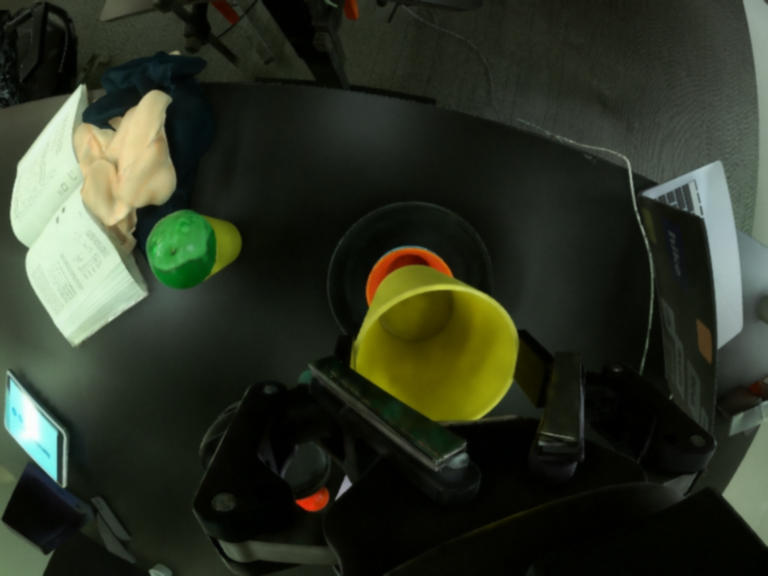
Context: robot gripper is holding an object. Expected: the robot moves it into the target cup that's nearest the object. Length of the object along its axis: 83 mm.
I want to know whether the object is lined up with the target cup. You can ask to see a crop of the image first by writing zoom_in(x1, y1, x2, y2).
zoom_in(260, 210, 510, 460)
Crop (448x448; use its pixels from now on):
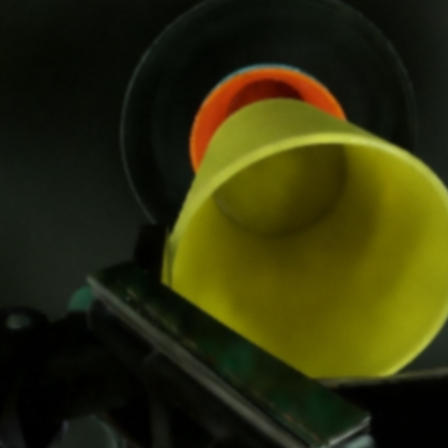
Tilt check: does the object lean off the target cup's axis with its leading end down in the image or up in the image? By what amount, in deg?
6 degrees up
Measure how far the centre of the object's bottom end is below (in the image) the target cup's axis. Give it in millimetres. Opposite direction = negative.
-7.6
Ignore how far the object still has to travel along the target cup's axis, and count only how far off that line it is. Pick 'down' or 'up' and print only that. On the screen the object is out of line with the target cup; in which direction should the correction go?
down
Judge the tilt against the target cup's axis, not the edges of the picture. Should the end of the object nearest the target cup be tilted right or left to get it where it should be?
right
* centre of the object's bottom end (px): (277, 169)
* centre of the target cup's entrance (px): (270, 148)
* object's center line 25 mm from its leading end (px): (287, 195)
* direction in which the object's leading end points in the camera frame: [-0.05, -0.30, 0.95]
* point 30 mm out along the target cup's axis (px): (272, 163)
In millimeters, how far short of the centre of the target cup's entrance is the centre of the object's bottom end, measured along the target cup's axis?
Unclear from nearly end-on: roughly 63 to 94 mm. A side view would help.
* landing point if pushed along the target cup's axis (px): (272, 132)
